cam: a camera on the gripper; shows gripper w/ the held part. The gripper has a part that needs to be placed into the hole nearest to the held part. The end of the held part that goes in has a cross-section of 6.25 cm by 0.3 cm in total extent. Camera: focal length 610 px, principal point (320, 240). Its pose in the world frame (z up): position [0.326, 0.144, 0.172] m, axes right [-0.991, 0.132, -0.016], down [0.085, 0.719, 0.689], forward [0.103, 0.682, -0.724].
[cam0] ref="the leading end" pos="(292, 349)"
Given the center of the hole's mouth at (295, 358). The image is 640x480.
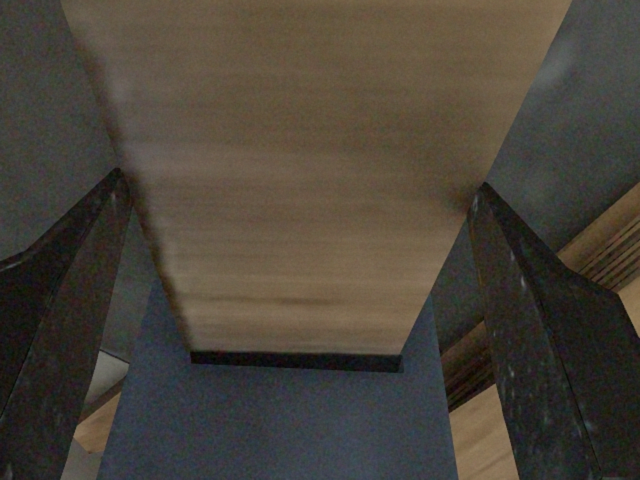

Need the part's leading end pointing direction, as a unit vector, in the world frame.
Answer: [0.20, 0.94, -0.26]
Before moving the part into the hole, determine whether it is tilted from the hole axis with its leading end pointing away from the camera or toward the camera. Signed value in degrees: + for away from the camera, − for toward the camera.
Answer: 15
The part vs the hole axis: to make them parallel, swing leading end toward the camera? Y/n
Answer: yes
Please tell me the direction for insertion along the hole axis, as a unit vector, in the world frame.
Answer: [0.19, 0.98, 0.00]
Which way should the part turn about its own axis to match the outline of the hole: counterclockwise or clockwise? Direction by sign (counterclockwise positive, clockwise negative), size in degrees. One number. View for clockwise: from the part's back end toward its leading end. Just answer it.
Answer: -2
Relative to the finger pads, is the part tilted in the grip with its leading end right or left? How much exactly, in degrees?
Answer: left, 1 deg
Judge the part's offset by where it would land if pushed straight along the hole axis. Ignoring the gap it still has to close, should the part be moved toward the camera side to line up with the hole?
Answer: No
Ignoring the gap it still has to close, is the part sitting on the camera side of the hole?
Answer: Yes
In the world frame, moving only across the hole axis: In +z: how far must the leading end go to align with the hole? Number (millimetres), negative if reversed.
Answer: -2
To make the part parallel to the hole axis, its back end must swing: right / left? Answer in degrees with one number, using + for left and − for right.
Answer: 1
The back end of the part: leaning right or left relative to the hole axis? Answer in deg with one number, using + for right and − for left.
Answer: 1
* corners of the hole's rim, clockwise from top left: (188, 344), (402, 354), (404, 373), (184, 363)
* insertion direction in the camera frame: [-0.05, 0.72, 0.69]
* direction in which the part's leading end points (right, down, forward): [-0.07, 0.52, 0.85]
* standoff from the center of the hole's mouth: 7 mm
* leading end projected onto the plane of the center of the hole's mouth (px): (292, 364)
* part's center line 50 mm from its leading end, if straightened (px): (297, 224)
